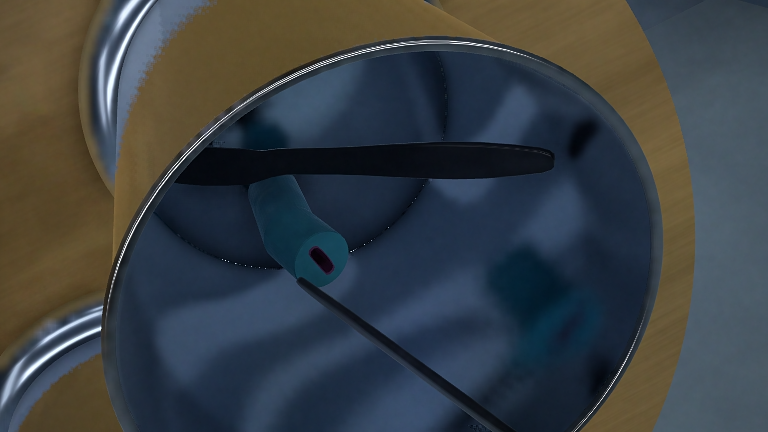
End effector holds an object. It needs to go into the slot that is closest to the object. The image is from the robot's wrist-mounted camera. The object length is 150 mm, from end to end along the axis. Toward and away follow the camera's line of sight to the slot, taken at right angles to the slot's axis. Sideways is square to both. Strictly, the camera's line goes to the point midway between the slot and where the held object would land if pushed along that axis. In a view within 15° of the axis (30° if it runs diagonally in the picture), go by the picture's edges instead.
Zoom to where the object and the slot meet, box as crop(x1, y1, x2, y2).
crop(190, 200, 410, 420)
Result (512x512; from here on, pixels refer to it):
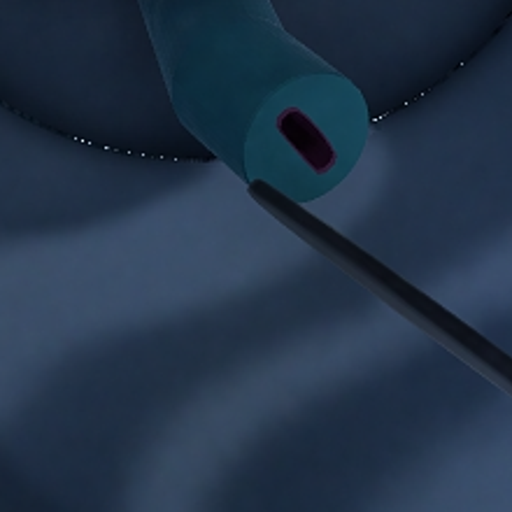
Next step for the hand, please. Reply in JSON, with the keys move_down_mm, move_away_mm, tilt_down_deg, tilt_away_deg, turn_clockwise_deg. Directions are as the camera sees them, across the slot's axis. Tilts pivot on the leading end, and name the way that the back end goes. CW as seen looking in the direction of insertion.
{"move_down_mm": -9.5, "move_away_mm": 9.0, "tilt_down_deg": 4, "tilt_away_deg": 1, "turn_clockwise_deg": 0}
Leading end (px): (260,192)
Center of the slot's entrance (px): (307,139)
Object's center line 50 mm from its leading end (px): (489,359)
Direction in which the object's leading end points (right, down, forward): [-0.59, -0.31, 0.74]
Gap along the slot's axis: 10.3 mm
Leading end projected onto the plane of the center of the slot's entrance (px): (224,158)
